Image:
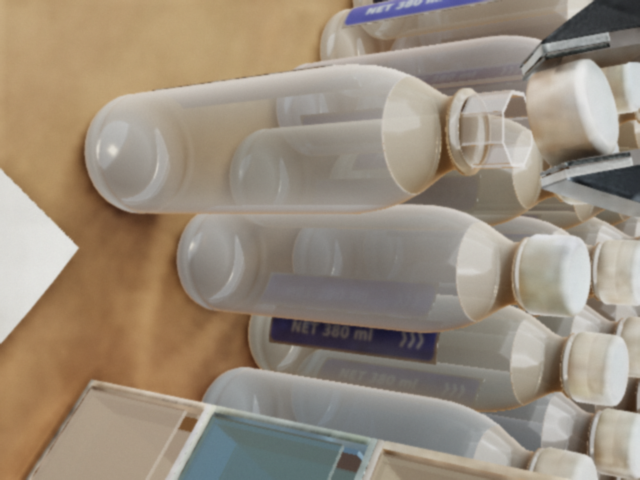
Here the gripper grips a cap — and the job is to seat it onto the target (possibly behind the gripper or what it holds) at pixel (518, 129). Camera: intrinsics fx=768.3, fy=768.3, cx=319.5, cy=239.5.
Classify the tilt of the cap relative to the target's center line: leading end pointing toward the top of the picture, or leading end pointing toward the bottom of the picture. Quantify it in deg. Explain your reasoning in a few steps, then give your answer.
Leading end at (547, 121)
10 mm back along its center line: (577, 112)
If it were straight, that would be at (578, 118)
The difference has a component of 6.2 px toward the top of the picture
At about 3.16 px/mm, that's 6.2 / 3.16 = 2.0 mm
Its tail end leans asin(2.0 / 10) = 12° that way, so its leading end points toward the bottom of the picture
Final answer: 12 deg down

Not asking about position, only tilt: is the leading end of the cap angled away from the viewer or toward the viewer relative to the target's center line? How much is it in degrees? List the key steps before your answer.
Leading end at (547, 121)
10 mm back along its center line: (577, 112)
If it were straight, that would be at (578, 118)
The difference has a component of 0.1 px toward the viewer
At about 1.04 px/mm, that's 0.1 / 1.04 = 0.1 mm
Its tail end leans asin(0.1 / 10) = 1° that way, so its leading end points away from the viewer
Final answer: 1 deg away

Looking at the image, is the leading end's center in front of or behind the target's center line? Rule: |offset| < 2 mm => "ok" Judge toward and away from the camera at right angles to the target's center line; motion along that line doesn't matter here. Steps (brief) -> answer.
Leading end at (547, 121), target at (518, 129)
Gap along the axis ≈ 8.9 mm
Pushed straight on, it lands at (521, 123)
Its miss has a component of 3.8 px away from the viewer
Scale that way ≈ 1.18 px/mm
Offset = 3.8 / 1.18 = 3.2 mm
Final answer: Behind

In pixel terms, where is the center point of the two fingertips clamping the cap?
(544, 119)

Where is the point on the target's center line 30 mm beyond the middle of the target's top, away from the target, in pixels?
(610, 122)

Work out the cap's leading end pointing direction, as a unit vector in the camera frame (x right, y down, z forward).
[-0.77, 0.17, 0.62]
